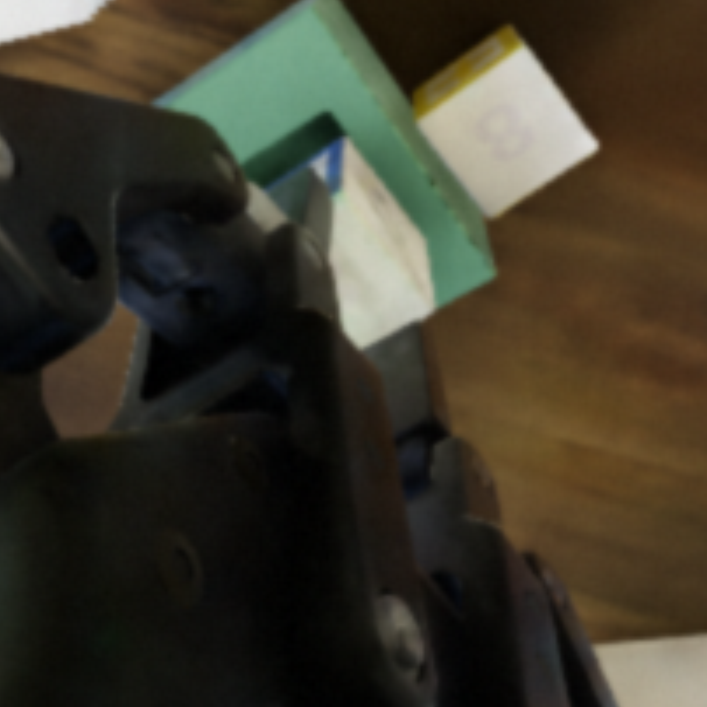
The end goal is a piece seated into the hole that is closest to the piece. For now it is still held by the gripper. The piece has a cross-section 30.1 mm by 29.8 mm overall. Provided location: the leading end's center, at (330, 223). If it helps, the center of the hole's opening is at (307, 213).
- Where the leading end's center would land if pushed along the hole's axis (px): (331, 218)
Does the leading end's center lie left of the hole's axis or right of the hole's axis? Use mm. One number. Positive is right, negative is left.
5.3
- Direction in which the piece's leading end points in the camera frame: [0.09, -0.34, 0.94]
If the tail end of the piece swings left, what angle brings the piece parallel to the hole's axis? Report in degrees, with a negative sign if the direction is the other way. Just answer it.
2
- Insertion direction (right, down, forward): [0.12, -0.31, 0.94]
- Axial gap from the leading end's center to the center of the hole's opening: 3.2 mm
